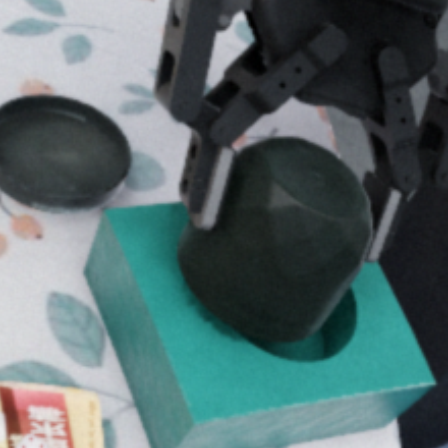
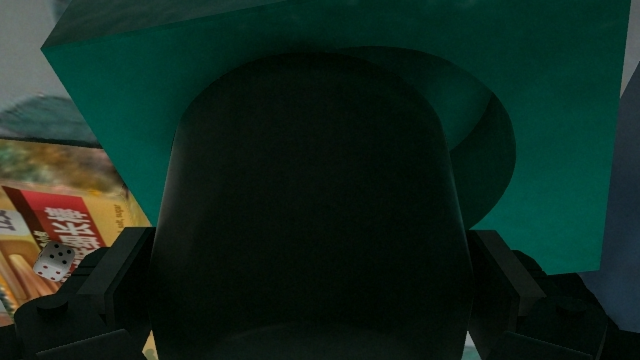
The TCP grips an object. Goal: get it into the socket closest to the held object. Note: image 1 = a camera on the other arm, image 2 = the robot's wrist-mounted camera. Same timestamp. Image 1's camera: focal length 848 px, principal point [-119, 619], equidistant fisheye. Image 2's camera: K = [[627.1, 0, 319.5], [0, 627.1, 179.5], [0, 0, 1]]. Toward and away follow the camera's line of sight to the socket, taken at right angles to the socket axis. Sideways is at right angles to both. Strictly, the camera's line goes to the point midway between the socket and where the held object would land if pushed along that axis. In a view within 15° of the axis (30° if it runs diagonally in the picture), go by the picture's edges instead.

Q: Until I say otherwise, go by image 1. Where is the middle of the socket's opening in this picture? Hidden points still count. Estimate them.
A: [282, 287]
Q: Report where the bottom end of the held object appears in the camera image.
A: [254, 275]
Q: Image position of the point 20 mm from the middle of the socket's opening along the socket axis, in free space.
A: [298, 263]
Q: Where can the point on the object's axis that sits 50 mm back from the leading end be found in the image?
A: [299, 203]
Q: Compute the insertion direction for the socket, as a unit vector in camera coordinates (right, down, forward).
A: [0.01, 0.21, 0.98]
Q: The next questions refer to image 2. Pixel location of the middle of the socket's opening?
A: [368, 168]
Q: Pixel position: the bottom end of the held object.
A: [310, 175]
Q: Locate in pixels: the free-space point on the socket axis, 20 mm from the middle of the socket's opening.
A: [369, 221]
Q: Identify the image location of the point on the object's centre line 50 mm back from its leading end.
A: [311, 322]
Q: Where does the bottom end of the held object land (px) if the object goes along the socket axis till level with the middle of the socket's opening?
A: [311, 163]
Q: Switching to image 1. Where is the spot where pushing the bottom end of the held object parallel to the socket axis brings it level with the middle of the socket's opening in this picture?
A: [250, 280]
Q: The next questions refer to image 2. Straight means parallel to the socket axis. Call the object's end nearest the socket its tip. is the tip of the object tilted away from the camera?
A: yes
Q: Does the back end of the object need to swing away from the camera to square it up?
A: Yes
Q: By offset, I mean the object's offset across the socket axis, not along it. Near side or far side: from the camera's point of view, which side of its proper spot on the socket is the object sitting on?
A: Near side
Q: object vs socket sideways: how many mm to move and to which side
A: 16.4 mm, right
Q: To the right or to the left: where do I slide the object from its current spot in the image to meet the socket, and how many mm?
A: To the right, 16.4 mm
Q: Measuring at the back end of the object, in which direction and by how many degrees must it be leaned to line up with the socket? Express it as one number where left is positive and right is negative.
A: +3°
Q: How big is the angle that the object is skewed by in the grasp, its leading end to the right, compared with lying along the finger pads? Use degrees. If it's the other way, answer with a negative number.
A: 0
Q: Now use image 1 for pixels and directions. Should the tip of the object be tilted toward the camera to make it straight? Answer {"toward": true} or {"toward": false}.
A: {"toward": false}
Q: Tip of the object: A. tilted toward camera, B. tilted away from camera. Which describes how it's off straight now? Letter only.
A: A
